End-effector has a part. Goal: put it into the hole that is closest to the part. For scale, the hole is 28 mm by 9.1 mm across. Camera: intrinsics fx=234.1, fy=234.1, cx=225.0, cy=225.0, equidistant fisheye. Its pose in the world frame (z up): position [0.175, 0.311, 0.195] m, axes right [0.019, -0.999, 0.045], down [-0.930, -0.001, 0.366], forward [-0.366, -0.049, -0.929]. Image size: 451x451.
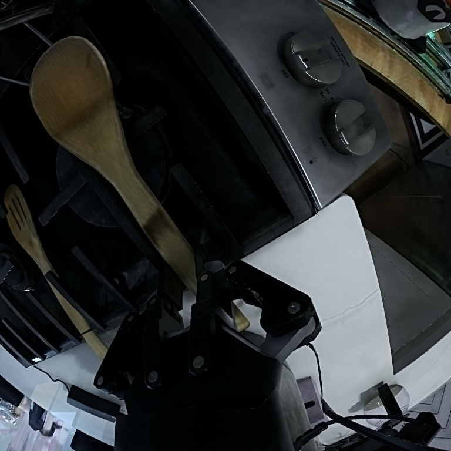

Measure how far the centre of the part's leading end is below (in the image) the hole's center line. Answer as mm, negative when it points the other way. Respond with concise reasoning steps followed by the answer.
Leading end at (239, 329), hole at (305, 406)
Gap along the axis ≈ 210.3 mm
Pushed straight in, it lands at (303, 394)
Its miss has a component of 11.9 px toward the top of the picture
Scale that way ≈ 0.53 px/mm
Offset = 11.9 / 0.53 = 22.5 mm
Answer: -22.5

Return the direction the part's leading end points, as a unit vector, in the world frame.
[-0.87, -0.49, -0.08]

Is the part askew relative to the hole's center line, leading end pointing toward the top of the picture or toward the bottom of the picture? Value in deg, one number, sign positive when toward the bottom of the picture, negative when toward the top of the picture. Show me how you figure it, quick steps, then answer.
Leading end at (239, 329)
50 mm back along its center line: (215, 300)
If it were straight, that would be at (212, 298)
The difference has a component of 2.8 px toward the bottom of the picture
At about 0.72 px/mm, that's 2.8 / 0.72 = 3.9 mm
Its rear end leans asin(3.9 / 50) = 4° that way, so its leading end points toward the top of the picture
Answer: -4

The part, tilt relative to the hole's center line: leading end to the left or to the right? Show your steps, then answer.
Leading end at (239, 329)
50 mm back along its center line: (215, 300)
If it were straight, that would be at (212, 298)
The difference has a component of 3.2 px to the right
At about 1.02 px/mm, that's 3.2 / 1.02 = 3.1 mm
Its rear end leans asin(3.1 / 50) = 4° that way, so its leading end points to the left
Answer: Left

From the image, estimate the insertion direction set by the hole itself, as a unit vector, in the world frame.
[-0.84, -0.54, 0.00]

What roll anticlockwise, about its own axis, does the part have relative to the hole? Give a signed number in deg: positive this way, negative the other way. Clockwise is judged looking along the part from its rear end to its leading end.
+1

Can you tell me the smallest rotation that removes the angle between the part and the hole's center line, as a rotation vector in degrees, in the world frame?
[-3, 4, 3]

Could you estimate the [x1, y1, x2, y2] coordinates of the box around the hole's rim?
[296, 401, 313, 410]

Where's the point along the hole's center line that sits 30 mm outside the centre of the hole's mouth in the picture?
(299, 401)

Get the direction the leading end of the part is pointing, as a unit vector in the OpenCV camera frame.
[0.47, 0.78, 0.42]

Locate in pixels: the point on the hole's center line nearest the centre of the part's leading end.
(238, 346)
